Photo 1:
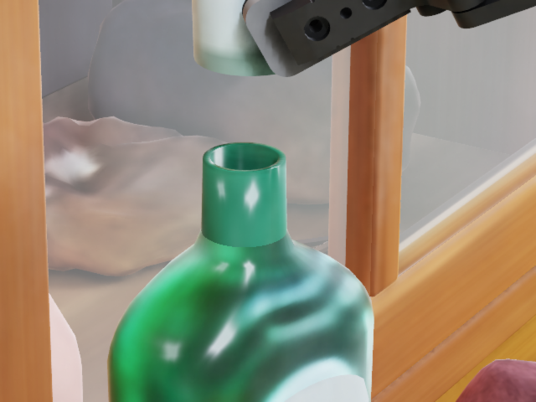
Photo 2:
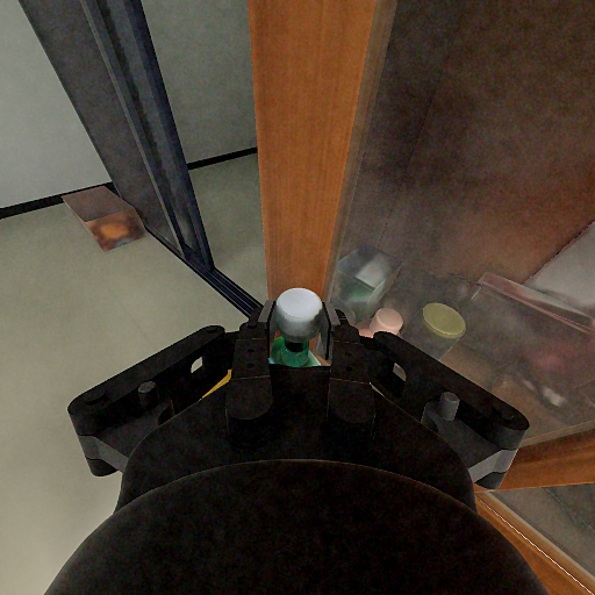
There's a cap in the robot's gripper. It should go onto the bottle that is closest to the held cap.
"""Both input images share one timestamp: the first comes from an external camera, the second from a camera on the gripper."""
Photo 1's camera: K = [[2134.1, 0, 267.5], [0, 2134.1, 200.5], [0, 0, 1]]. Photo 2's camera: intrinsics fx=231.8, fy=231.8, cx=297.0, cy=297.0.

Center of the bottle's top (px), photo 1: (244, 157)
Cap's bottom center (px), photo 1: (253, 54)
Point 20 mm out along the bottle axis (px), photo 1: (244, 86)
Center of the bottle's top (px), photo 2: (296, 342)
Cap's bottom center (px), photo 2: (298, 324)
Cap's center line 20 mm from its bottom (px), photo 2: (299, 306)
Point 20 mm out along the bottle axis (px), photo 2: (297, 328)
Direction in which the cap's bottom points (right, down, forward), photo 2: [-0.03, 0.69, 0.72]
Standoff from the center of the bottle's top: 28.4 mm
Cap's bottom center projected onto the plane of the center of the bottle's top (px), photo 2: (296, 345)
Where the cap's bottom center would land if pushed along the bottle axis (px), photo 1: (252, 156)

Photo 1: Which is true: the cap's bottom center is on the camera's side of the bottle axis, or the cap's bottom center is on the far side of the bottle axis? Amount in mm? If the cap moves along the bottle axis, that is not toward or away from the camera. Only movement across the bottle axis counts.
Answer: Far side, 0.6 mm
